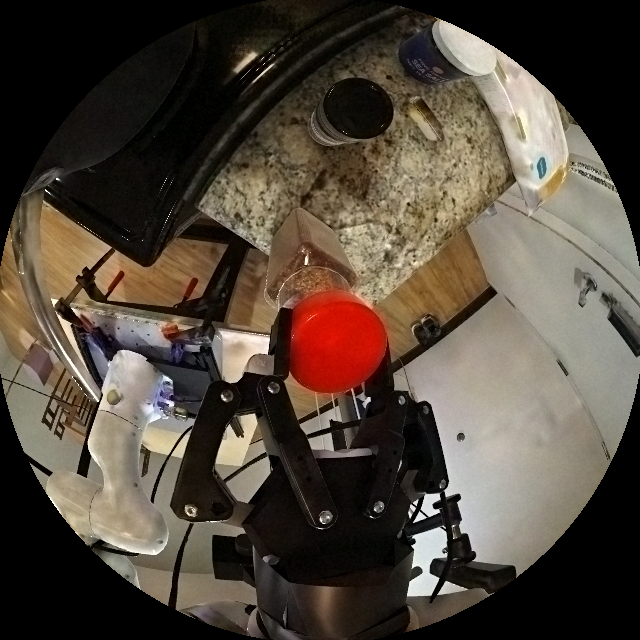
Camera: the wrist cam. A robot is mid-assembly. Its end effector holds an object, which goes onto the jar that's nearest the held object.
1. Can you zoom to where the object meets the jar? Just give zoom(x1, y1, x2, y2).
zoom(280, 250, 450, 420)
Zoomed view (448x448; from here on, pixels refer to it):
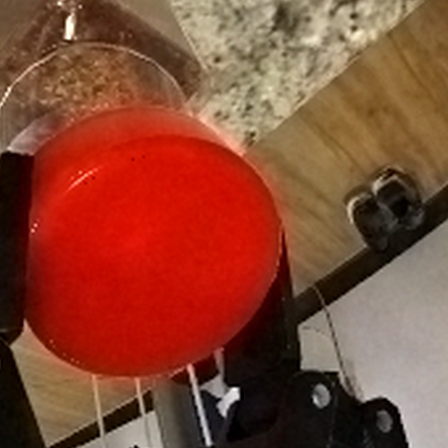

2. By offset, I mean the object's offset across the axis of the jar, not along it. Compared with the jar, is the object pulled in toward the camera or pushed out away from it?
Pushed out

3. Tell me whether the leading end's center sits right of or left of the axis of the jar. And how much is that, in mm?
Right, 4.6 mm

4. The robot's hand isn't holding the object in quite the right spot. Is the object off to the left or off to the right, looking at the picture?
It's off to the right.

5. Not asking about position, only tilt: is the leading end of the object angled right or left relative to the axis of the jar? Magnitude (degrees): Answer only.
Left, 9 deg

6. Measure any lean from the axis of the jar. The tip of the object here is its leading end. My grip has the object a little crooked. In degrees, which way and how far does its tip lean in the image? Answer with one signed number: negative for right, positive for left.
9°

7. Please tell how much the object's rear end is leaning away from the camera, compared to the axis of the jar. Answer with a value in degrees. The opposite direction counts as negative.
-18

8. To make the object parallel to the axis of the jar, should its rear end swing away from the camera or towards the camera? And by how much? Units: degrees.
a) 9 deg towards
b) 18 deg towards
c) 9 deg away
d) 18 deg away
d
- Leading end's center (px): (130, 225)
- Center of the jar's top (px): (102, 186)
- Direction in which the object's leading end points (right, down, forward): [-0.22, -0.37, 0.90]
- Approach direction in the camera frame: [-0.13, -0.66, 0.74]
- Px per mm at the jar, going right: 4.2
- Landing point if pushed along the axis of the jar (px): (122, 191)
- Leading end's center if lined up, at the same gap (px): (108, 220)
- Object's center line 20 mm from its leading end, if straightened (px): (145, 294)
